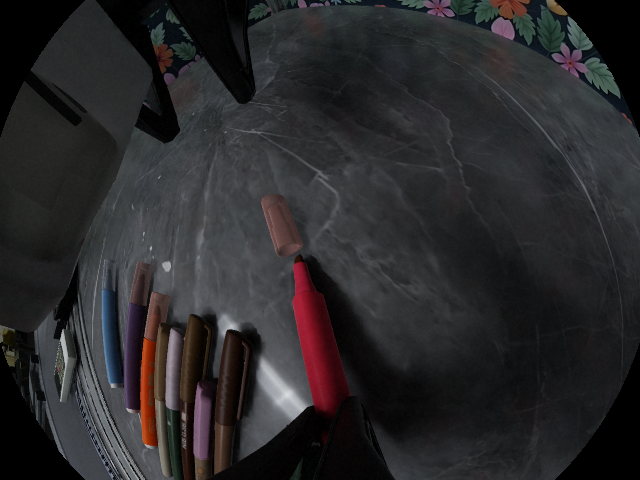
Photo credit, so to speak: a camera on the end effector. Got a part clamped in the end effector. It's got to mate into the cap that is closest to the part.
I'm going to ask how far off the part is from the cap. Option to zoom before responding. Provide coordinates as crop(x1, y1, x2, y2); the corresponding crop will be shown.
crop(250, 210, 350, 310)
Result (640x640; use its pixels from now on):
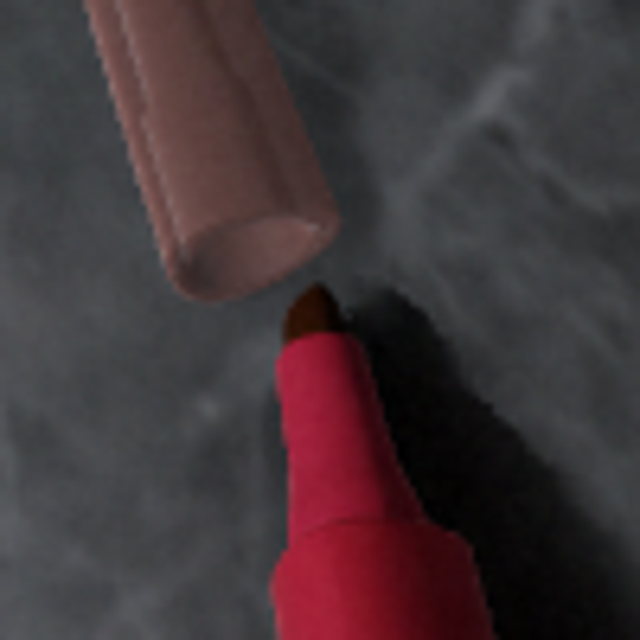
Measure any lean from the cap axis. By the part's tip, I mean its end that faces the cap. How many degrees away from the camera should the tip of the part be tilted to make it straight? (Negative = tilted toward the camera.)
-14°
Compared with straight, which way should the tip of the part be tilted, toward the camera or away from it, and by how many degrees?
Toward the camera, 14°
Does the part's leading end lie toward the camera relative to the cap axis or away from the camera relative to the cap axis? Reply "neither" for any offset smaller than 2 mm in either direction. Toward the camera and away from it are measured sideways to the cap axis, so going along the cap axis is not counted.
neither
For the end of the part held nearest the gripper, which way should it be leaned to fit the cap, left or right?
right
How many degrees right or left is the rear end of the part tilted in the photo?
7° left.
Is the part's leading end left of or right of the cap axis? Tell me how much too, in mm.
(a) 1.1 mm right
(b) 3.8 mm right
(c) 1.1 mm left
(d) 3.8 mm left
b
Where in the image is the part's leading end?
(309, 286)
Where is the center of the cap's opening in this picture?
(250, 255)
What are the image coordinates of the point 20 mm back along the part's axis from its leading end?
(353, 489)
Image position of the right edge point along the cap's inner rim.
(309, 233)
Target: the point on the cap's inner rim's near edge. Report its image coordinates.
(239, 229)
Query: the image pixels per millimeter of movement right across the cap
11.8
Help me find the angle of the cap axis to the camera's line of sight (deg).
64
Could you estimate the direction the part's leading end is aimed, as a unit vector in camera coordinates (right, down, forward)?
[-0.22, -0.74, 0.64]
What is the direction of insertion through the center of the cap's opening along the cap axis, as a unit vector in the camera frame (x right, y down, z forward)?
[-0.36, -0.83, 0.42]
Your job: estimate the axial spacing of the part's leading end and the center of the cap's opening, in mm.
4.2
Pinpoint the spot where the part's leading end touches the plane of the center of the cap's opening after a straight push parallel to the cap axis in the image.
(293, 244)
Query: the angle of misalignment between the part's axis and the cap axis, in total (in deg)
16
